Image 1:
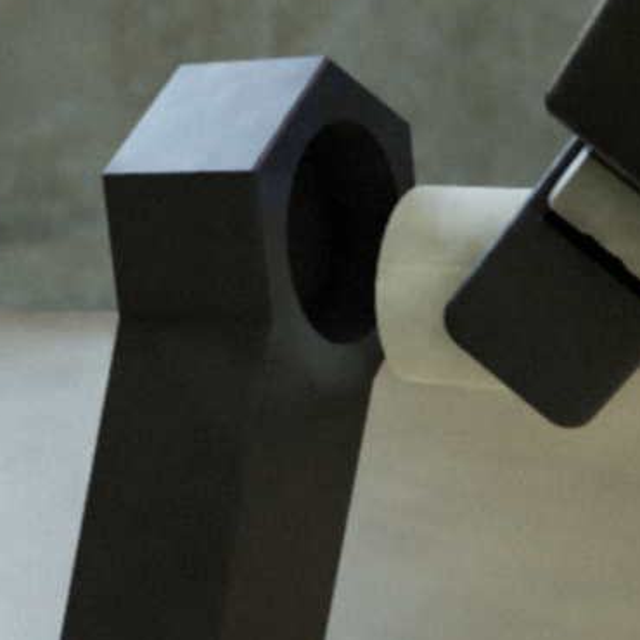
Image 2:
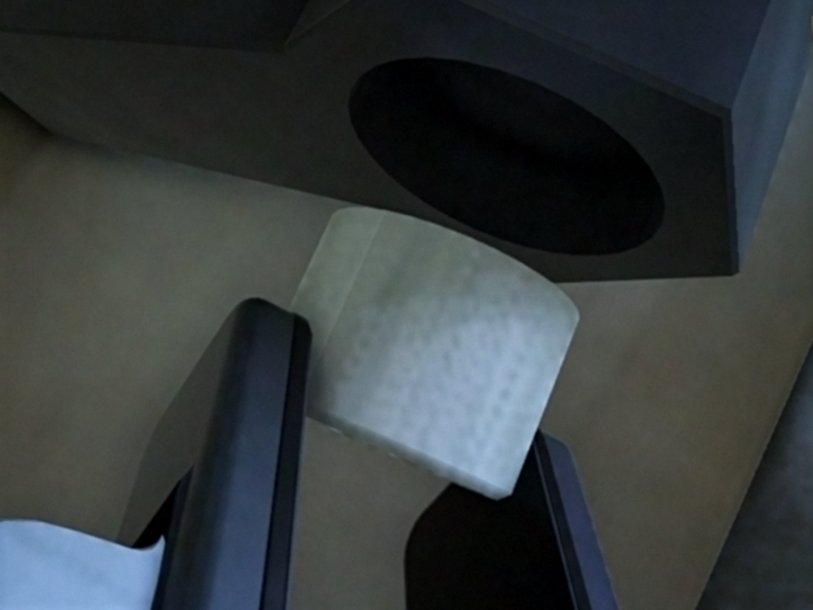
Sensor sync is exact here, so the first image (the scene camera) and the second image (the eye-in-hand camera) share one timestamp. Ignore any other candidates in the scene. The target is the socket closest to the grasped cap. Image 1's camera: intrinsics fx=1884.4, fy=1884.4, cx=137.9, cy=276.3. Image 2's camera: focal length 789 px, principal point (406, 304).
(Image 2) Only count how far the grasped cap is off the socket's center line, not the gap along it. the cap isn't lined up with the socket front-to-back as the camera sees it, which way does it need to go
forward, toward the camera
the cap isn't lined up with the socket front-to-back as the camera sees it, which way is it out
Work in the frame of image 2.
back, away from the camera
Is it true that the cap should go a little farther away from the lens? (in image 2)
No
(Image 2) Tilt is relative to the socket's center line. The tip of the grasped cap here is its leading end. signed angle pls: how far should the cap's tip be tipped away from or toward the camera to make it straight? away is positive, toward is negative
+4°
